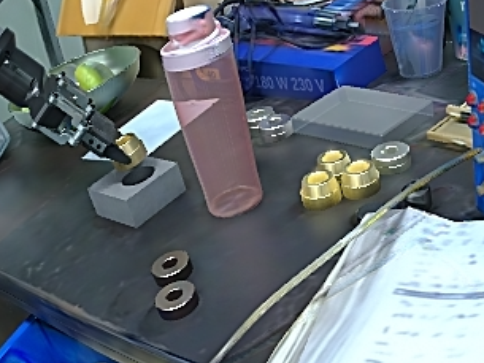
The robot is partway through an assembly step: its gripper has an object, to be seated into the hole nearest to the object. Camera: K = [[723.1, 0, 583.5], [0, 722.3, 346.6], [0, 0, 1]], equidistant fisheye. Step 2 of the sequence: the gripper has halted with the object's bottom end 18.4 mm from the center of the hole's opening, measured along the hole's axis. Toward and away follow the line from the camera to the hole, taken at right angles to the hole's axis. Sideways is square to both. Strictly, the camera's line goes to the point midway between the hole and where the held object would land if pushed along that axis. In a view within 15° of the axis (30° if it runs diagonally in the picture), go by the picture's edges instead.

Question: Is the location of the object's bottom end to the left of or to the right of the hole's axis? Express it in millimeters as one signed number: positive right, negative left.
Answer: -0.8

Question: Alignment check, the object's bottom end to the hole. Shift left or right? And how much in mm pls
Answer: Right, 0.8 mm

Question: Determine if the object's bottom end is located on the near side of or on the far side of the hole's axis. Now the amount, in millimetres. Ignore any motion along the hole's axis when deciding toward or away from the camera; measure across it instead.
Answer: Hard to tell from this view: somewhere between 11.0 mm to the near side and 8.0 mm to the far side. A closer look or another angle would help.

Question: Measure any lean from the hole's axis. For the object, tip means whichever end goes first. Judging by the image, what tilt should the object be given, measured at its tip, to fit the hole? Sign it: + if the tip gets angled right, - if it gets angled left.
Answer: -9.0°

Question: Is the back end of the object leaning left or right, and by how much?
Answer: Left, 9.0°

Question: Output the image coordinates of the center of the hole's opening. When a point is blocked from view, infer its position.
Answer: [138, 175]

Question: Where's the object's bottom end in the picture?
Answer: [132, 161]

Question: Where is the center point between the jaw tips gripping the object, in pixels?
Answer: [130, 155]

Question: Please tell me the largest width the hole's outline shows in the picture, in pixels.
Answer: 37 px

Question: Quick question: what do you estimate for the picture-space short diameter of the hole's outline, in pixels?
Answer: 15 px

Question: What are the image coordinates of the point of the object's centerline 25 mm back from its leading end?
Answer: [122, 142]

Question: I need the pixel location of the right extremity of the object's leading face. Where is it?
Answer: [147, 151]

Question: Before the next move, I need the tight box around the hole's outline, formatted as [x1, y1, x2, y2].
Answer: [121, 166, 155, 186]

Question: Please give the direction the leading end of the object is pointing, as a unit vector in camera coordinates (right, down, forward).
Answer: [0.14, 0.67, 0.73]

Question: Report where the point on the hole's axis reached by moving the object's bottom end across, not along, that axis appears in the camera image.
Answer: [133, 161]

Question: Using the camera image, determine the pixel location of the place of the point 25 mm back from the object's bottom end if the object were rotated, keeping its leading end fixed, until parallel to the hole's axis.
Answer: [125, 141]
